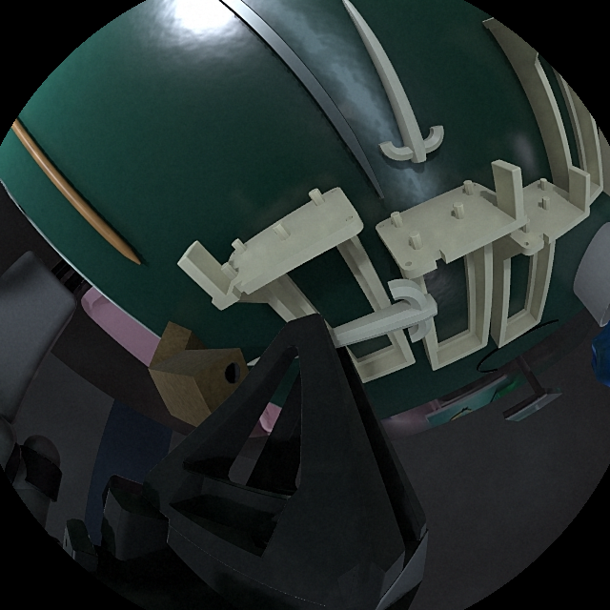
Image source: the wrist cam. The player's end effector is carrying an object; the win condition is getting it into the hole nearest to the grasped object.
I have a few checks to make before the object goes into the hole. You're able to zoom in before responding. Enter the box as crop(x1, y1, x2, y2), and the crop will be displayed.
crop(180, 320, 280, 420)
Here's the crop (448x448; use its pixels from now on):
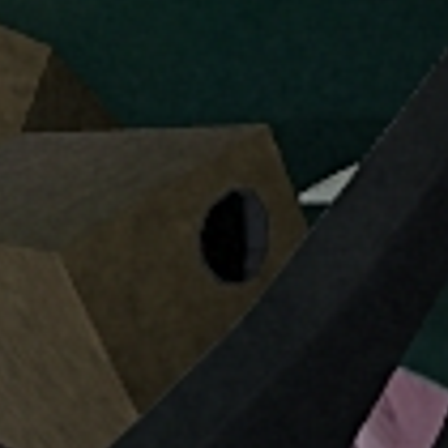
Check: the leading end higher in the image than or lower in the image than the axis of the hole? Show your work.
Leading end at [302, 198], hole at [236, 236]
Gap along the axis ≈ 3.4 mm
Pushed straight in, it lands at [281, 197]
Its miss has a component of 40.3 px up in the image
Scale that way ≈ 9.58 px/mm
Offset = 40.3 / 9.58 = 4.2 mm
So: higher
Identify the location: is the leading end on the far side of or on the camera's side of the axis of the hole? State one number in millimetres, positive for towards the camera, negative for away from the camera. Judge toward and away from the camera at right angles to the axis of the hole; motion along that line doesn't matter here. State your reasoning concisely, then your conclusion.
Leading end at [302, 198], hole at [236, 236]
Gap along the axis ≈ 3.4 mm
Pushed straight in, it lands at [281, 197]
Its miss has a component of 44.9 px away from the camera
Scale that way ≈ 7.37 px/mm
Offset = 44.9 / 7.37 = 6.1 mm
So: -6.1
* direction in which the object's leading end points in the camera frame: [-0.86, 0.34, 0.38]
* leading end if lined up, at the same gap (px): [257, 237]
